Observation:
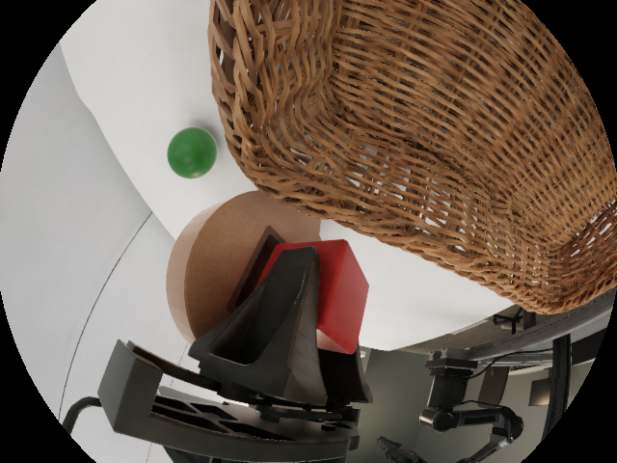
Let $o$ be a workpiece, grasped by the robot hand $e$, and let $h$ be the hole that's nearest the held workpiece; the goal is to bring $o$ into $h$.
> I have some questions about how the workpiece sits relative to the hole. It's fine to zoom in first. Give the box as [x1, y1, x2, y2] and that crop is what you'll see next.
[180, 190, 370, 380]
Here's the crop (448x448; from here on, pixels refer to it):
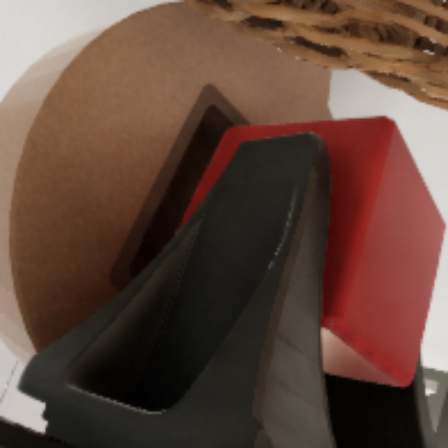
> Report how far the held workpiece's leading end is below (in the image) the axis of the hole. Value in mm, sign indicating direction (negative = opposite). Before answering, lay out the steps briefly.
Leading end at x=239, y=247, hole at x=231, y=229
Gap along the axis ≈ 3.9 mm
Pushed straight in, it lands at x=229, y=246
Its miss has a component of 16.9 px down in the image
Scale that way ≈ 3.46 px/mm
Offset = 16.9 / 3.46 = 4.9 mm
Answer: 4.9
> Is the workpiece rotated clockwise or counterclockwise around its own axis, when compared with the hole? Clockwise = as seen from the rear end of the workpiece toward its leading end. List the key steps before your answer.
Across its leading end, its midline runs from x=206, y=327 to x=268, y=176
Matched to the hole, that would run from x=210, y=329 to x=266, y=174
So it's rolled about 4° clockwise
Answer: Clockwise
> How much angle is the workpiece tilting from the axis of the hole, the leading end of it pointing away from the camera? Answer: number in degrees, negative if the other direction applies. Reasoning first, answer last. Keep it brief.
If it were straight, the workpiece would be seen about 47° from end-on
It's seen about 51° from end-on
Its rear end leans 51 - 47 = 4° away from the camera, so its leading end points toward the camera
Answer: -4
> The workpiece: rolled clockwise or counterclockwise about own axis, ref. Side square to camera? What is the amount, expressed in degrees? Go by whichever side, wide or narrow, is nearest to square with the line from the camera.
Clockwise, 25°
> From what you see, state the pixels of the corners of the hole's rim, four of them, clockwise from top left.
x=210, y=100, x=306, y=196, x=253, y=342, x=126, y=273
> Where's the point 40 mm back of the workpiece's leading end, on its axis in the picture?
x=370, y=258
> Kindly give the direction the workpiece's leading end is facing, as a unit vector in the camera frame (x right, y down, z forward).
[-0.84, 0.09, 0.53]
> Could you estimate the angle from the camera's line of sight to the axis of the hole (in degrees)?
46°
